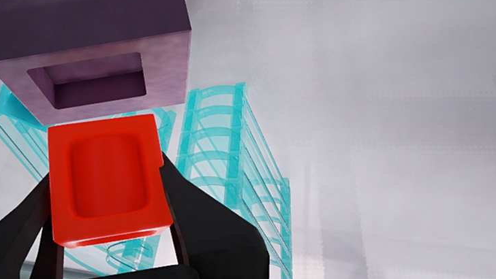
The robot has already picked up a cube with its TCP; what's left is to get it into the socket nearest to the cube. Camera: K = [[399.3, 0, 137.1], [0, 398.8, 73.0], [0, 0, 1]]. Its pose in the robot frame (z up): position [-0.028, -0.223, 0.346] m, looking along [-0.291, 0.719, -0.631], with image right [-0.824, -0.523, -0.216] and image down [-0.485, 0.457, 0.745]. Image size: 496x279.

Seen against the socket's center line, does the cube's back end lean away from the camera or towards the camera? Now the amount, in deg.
0°
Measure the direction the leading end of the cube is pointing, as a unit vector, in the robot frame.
[0.43, -0.02, -0.90]
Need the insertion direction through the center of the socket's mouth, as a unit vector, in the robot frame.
[0.42, -0.02, -0.91]
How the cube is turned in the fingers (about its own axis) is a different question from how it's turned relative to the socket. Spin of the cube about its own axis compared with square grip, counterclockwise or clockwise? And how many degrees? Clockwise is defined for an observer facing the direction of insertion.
Clockwise, 7°
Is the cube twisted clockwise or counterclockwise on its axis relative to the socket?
Clockwise
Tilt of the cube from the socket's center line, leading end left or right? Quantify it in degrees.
Left, 1°
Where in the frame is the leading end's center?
(102, 134)
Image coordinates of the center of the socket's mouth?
(92, 84)
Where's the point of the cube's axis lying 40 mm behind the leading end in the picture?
(113, 227)
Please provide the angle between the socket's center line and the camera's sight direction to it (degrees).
65°
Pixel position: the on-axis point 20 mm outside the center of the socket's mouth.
(96, 123)
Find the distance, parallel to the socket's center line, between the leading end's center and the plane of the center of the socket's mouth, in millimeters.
24.7 mm
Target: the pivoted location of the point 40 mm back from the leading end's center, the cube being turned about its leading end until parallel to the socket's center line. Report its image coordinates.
(112, 227)
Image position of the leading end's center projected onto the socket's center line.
(97, 133)
